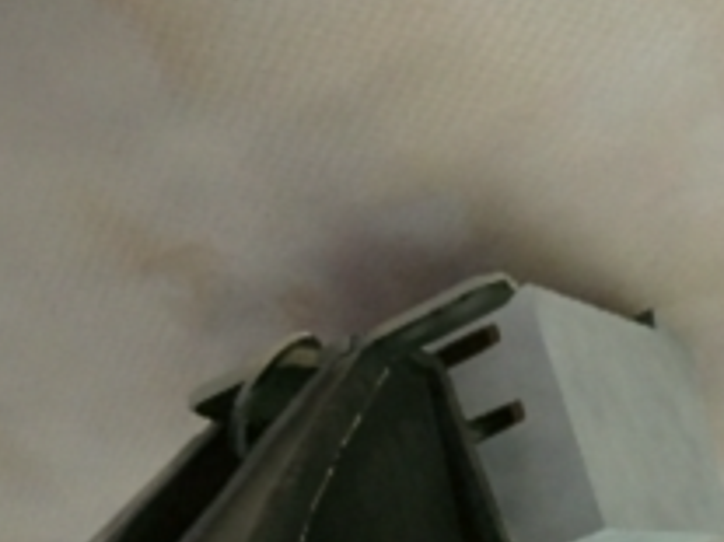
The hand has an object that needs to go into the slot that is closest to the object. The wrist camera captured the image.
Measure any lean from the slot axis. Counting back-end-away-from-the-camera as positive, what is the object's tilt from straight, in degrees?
3 degrees
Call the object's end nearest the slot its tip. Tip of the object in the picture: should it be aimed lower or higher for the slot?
higher
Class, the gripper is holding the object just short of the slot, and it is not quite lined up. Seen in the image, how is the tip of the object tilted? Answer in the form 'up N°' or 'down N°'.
down 6°
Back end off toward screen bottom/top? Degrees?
Toward screen top, 6°
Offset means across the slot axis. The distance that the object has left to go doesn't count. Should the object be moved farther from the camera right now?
Yes
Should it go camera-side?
No.
